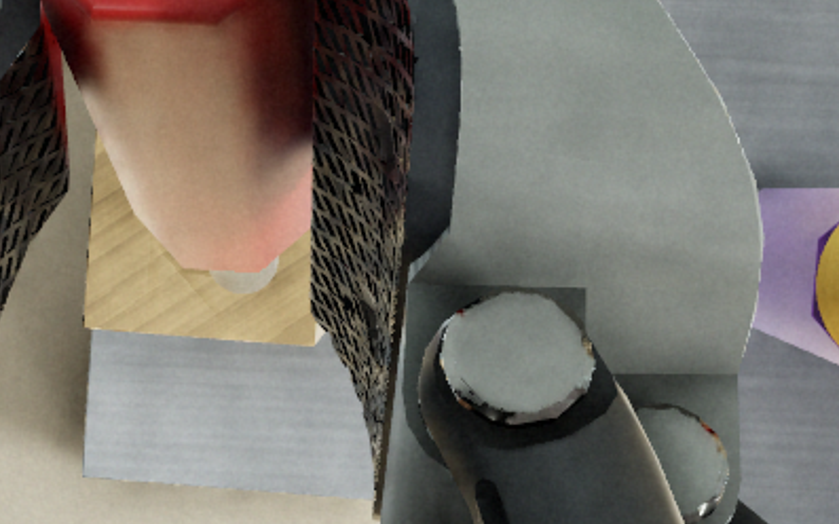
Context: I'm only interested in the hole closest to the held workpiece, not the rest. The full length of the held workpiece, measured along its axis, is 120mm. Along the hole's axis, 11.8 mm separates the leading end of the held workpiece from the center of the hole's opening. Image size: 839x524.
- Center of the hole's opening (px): [206, 221]
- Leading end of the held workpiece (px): [243, 260]
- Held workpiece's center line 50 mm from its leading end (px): [222, 160]
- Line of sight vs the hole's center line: 7 degrees
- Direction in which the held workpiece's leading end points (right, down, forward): [-0.04, 0.16, 0.99]
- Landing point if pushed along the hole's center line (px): [252, 257]
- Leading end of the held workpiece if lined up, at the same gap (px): [194, 222]
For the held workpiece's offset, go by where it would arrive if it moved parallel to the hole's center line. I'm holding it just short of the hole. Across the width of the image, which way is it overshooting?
To the right.
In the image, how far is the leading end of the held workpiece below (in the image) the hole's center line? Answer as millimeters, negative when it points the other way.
4.6
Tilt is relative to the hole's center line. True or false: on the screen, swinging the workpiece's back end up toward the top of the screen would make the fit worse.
True
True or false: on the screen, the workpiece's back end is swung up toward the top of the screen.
True
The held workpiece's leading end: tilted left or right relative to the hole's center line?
Left
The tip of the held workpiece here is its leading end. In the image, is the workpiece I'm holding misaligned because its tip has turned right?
No
